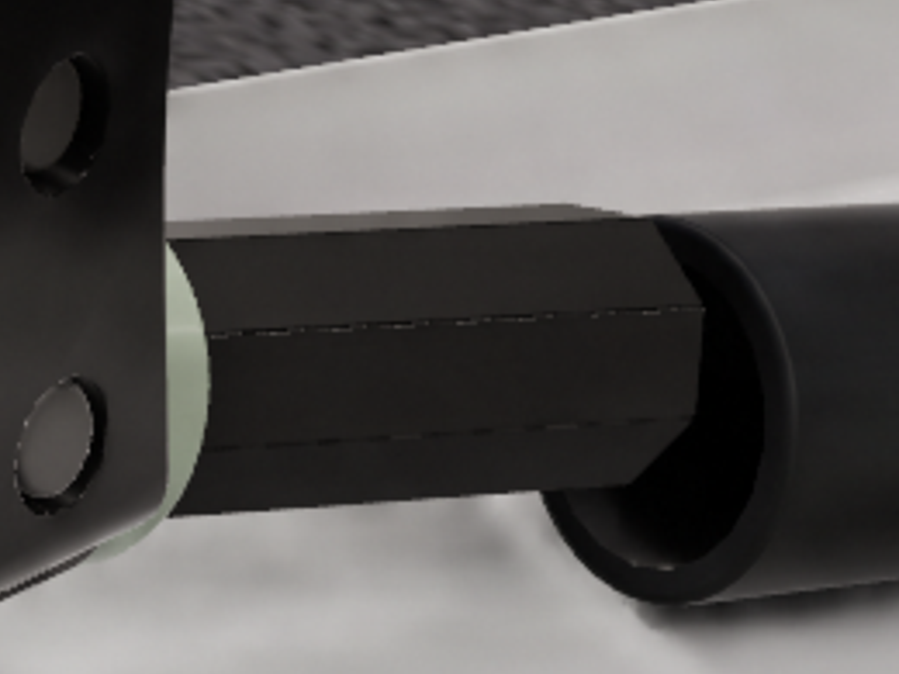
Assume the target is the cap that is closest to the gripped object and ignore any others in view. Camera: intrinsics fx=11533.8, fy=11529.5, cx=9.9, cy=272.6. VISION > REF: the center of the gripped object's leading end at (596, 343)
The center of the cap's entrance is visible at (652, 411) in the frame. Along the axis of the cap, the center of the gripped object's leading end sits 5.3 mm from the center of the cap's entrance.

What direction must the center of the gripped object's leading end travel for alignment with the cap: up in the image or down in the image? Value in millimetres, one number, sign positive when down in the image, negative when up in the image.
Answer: +3.4
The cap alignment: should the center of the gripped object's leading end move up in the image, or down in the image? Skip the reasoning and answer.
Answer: Down
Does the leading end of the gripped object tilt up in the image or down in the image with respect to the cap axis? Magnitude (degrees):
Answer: Down, 1°
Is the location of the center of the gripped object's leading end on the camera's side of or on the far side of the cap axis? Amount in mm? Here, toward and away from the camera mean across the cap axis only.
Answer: Camera's side, 2.1 mm
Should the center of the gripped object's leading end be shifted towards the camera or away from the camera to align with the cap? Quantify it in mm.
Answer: Away, 2.1 mm
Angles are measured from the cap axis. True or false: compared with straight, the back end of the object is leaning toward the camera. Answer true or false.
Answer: true
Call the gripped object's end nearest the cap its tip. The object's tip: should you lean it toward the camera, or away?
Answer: toward
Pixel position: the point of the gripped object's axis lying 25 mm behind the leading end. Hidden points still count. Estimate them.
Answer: (245, 364)
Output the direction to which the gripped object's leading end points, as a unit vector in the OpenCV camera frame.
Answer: [0.68, -0.03, 0.73]
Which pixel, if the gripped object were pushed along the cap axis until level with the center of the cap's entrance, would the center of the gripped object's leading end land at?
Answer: (676, 337)
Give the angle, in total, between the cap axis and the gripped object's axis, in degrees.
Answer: 6°
